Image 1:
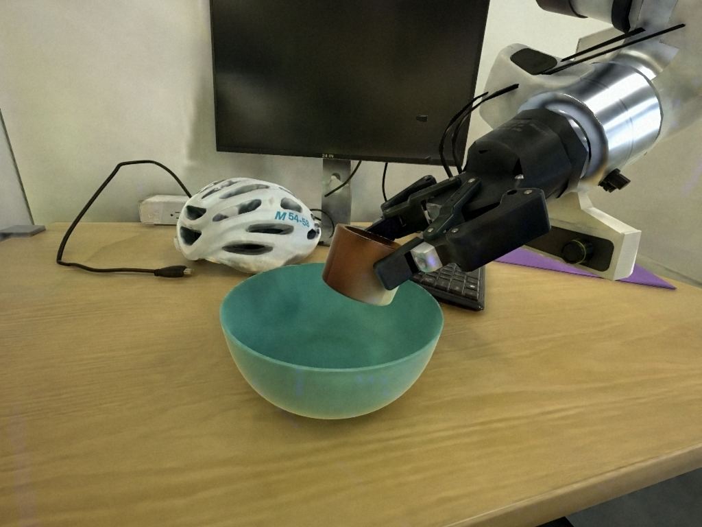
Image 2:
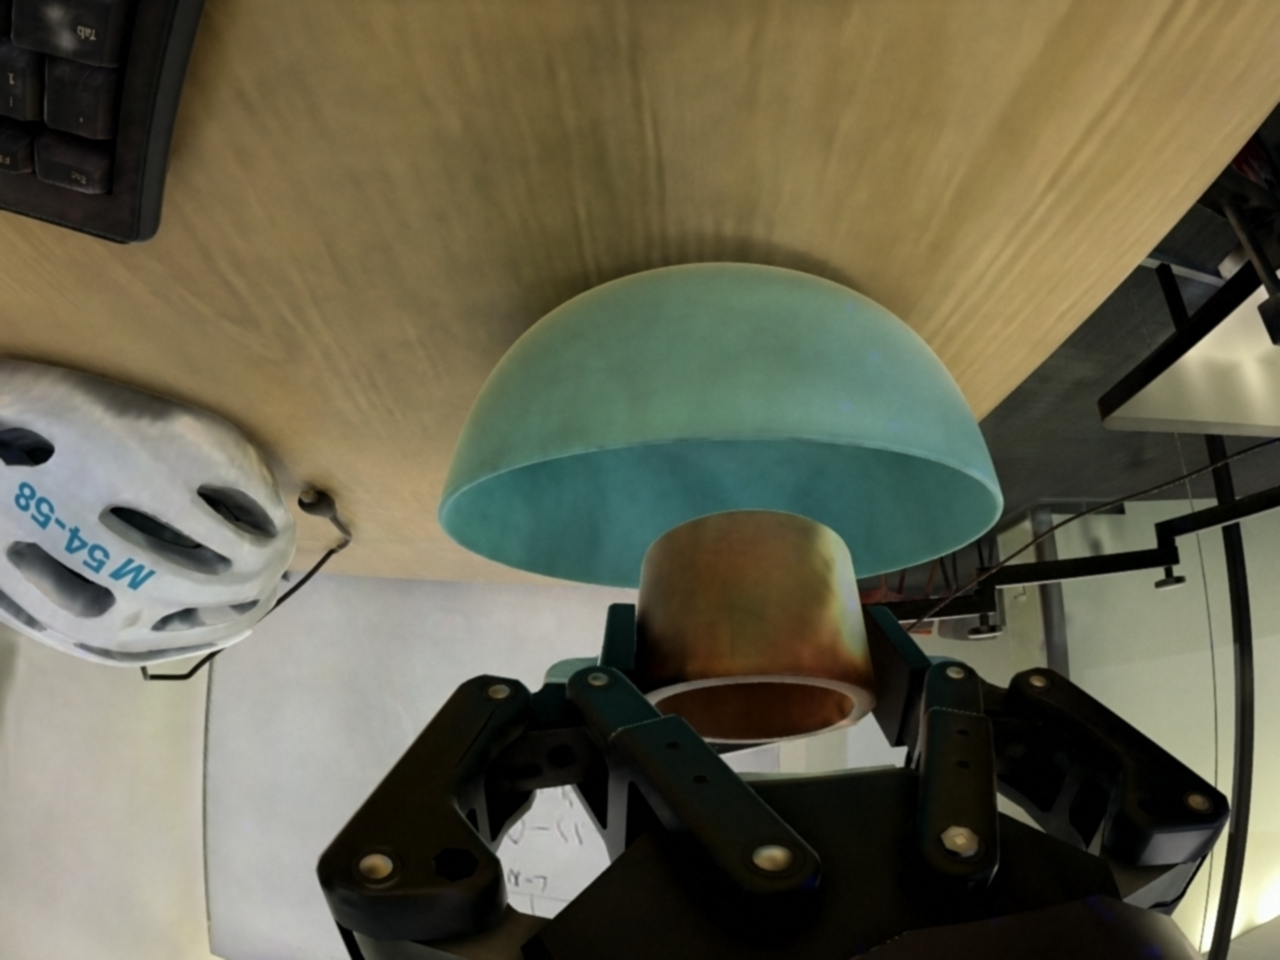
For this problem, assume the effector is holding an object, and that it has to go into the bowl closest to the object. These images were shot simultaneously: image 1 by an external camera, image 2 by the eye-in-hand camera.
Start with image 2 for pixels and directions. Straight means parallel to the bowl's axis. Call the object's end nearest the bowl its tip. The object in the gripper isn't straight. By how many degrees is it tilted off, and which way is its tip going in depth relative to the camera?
18°, tip away from the camera

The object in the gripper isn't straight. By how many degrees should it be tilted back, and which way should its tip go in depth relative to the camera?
18°, tip toward the camera
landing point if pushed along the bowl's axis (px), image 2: [745, 532]
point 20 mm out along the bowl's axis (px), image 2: [722, 609]
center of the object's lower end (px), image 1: [355, 289]

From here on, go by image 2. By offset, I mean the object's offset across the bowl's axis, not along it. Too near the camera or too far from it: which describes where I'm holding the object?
Too near the camera.

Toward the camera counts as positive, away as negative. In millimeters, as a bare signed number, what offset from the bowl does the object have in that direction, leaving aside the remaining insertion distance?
15.0
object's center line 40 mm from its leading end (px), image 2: [749, 700]
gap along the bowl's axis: 9.3 mm
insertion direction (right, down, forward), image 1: [-0.06, 0.94, 0.34]
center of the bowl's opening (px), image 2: [722, 544]
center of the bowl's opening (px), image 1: [334, 298]
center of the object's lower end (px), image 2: [746, 564]
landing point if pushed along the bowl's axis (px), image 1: [355, 300]
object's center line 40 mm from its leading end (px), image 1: [373, 242]
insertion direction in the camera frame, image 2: [0.02, -0.94, 0.33]

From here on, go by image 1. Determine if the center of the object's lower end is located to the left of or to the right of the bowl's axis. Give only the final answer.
right

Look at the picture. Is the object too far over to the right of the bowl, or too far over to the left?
right
